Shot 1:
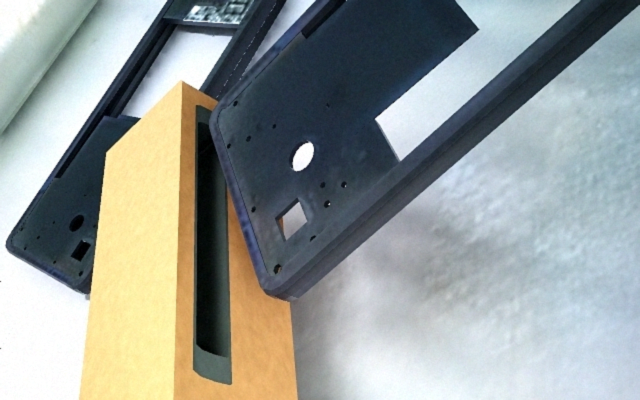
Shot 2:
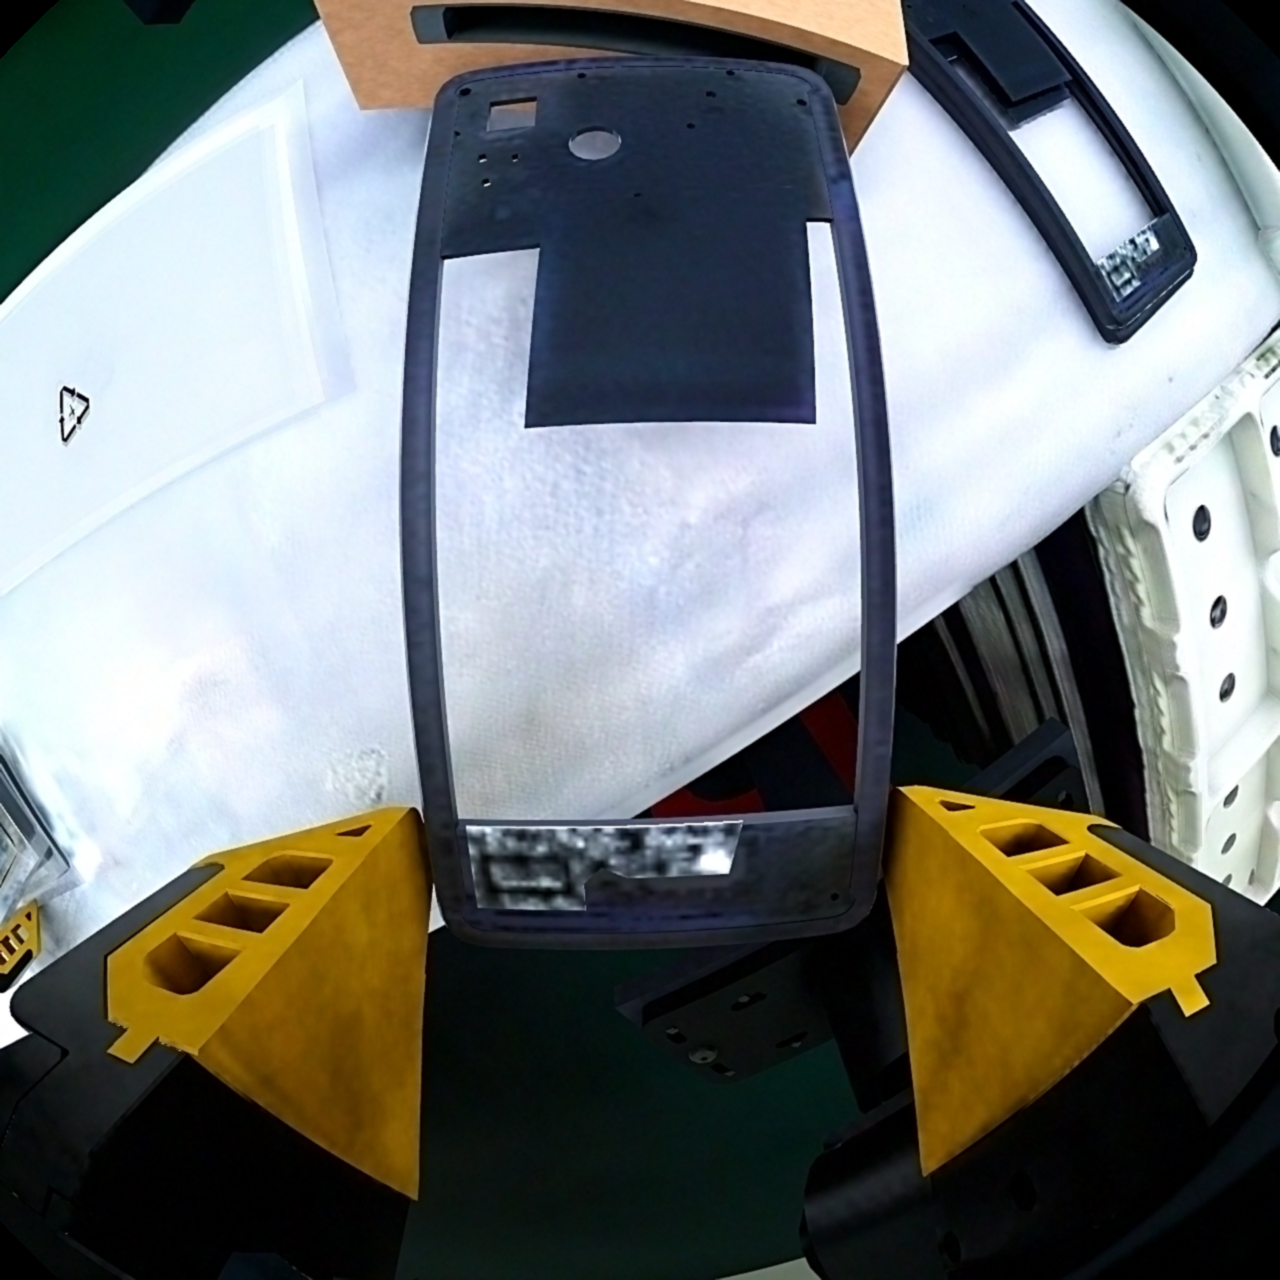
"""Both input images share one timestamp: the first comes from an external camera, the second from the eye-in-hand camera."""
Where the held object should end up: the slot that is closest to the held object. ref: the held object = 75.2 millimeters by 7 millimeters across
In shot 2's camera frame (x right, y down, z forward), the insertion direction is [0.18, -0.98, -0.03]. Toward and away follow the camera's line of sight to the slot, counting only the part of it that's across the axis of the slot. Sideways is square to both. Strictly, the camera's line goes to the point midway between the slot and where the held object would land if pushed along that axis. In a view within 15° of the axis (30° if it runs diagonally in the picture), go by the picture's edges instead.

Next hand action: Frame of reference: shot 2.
Tilt the held object's rear end 13° to the left, pivoting on its leading end. Twist it 4° clockwise, as seen from its rear end. Move the held object 3 mm to the left. Then push it straight in.
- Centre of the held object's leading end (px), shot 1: (237, 204)
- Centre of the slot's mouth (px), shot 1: (211, 226)
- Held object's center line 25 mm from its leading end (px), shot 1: (300, 144)
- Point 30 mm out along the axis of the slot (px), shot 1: (283, 170)
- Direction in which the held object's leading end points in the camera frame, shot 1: [-0.70, 0.64, 0.34]
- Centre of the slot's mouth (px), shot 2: (630, 33)
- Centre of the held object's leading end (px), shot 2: (632, 64)
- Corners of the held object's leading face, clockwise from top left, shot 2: (450, 70), (814, 64), (806, 86), (458, 92)
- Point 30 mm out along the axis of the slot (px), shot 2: (597, 117)
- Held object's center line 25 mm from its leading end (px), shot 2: (636, 149)
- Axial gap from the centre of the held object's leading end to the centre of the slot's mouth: 10 mm
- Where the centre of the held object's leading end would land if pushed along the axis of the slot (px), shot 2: (641, 40)
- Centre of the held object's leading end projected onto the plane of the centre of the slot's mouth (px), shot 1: (215, 221)
